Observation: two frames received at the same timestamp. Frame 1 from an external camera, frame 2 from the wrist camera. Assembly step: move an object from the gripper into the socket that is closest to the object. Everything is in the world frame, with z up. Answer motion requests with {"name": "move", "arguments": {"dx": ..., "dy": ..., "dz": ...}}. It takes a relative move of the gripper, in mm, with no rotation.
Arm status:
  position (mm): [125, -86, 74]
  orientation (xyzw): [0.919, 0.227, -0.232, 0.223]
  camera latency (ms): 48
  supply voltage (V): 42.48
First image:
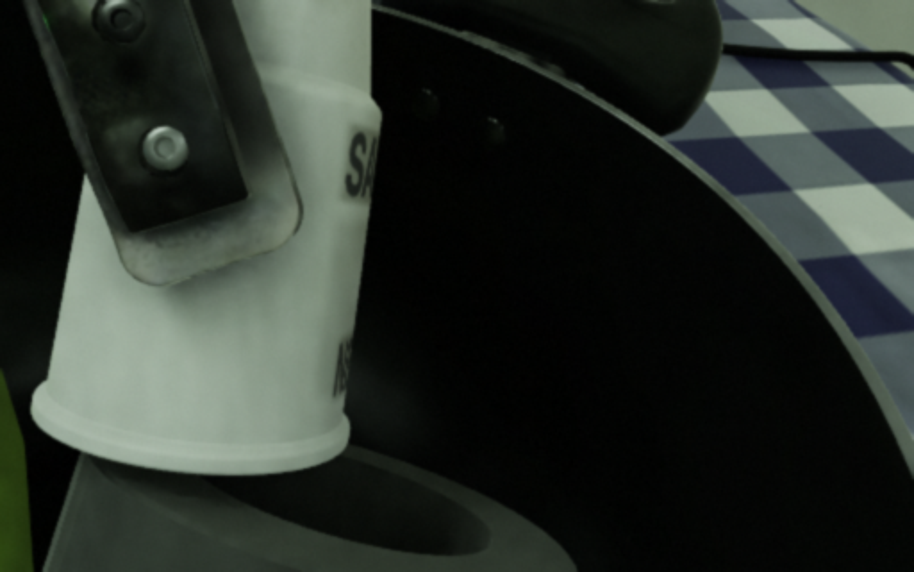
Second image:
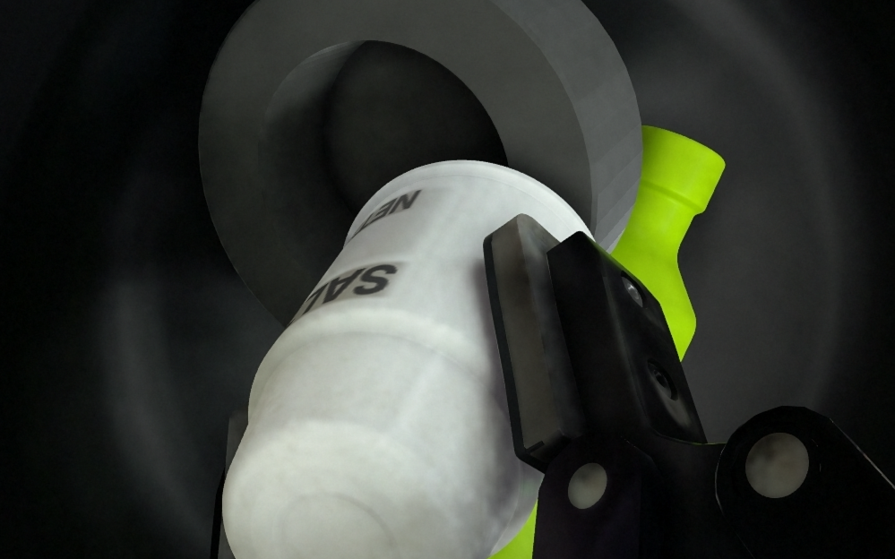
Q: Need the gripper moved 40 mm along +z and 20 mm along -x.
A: {"name": "move", "arguments": {"dx": -20, "dy": 0, "dz": 40}}
